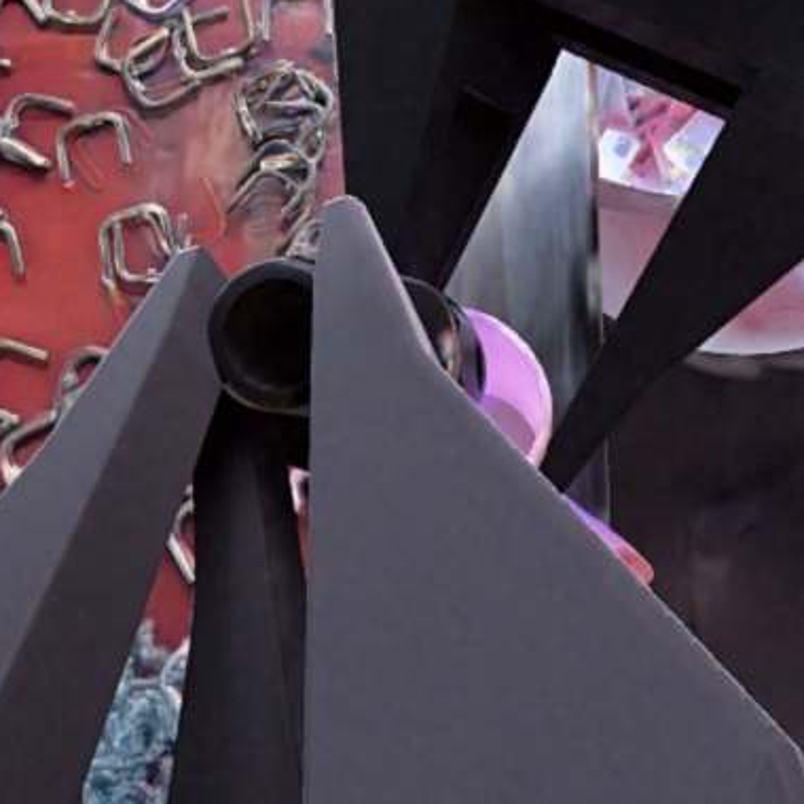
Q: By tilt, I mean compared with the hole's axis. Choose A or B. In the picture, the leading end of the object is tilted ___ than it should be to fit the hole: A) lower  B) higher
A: B
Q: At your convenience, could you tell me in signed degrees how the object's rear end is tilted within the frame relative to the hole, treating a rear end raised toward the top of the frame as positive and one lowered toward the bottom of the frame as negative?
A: -8.1°
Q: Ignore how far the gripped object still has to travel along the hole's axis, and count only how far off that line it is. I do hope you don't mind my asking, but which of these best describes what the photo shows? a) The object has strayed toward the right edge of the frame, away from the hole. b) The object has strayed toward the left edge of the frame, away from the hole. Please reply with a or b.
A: b
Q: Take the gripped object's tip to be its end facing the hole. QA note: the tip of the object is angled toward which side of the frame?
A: Right
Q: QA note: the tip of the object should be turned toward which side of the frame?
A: Left
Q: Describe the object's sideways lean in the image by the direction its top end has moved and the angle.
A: Left, 3.5°
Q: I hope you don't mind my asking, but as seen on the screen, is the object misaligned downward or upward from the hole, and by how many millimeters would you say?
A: Upward, 4 mm
